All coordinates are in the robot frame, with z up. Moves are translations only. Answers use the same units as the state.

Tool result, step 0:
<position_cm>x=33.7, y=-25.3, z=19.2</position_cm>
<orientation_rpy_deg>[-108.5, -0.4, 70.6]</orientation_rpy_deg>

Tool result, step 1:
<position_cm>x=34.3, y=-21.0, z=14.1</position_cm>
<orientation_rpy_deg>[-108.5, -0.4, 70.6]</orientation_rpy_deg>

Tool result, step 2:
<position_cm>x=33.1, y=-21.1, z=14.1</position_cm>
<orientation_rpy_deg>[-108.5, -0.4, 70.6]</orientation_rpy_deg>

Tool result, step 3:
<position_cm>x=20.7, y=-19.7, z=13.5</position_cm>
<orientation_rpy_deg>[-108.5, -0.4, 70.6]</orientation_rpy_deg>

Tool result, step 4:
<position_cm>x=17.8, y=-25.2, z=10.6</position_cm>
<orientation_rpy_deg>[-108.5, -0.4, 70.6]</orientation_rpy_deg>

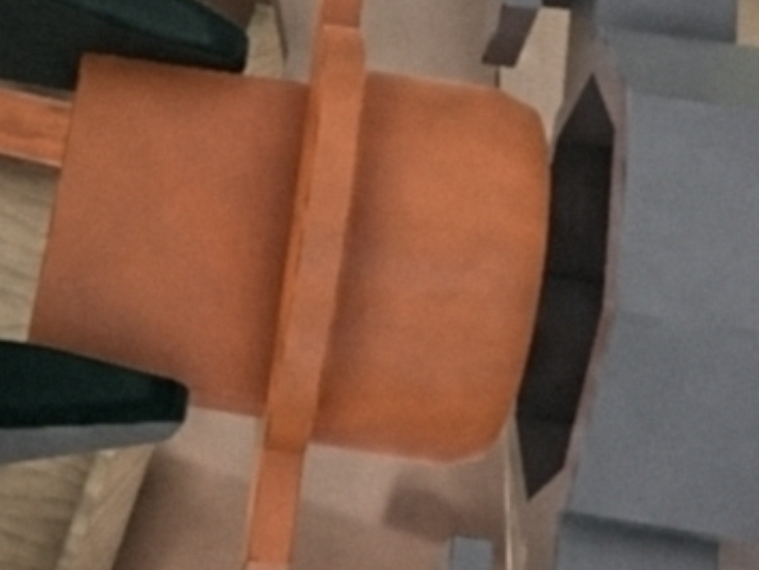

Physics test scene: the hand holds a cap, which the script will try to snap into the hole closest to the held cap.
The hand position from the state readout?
x=17.8, y=-25.2, z=10.6

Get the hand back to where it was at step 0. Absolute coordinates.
x=33.7, y=-25.3, z=19.2
